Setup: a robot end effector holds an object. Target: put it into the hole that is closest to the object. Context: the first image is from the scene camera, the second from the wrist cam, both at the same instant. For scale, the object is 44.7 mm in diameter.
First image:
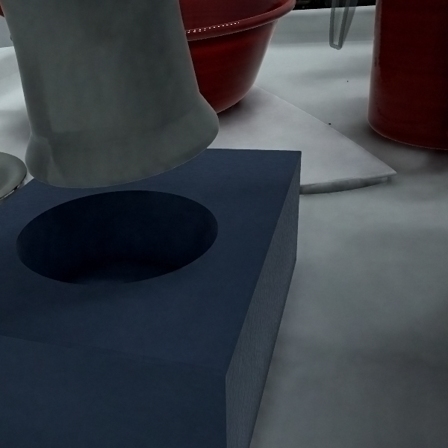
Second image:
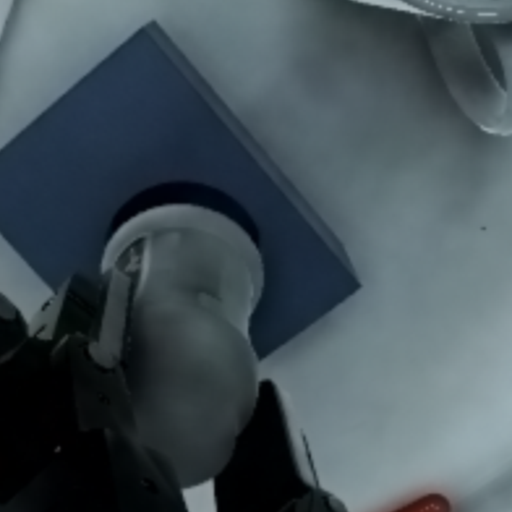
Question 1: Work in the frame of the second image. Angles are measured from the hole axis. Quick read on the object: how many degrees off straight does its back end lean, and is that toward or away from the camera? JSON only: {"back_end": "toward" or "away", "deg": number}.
{"back_end": "away", "deg": 6}

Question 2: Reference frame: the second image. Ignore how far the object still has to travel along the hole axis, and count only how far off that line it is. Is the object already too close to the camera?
Yes

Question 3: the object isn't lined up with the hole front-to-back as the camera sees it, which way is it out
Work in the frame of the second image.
forward, toward the camera
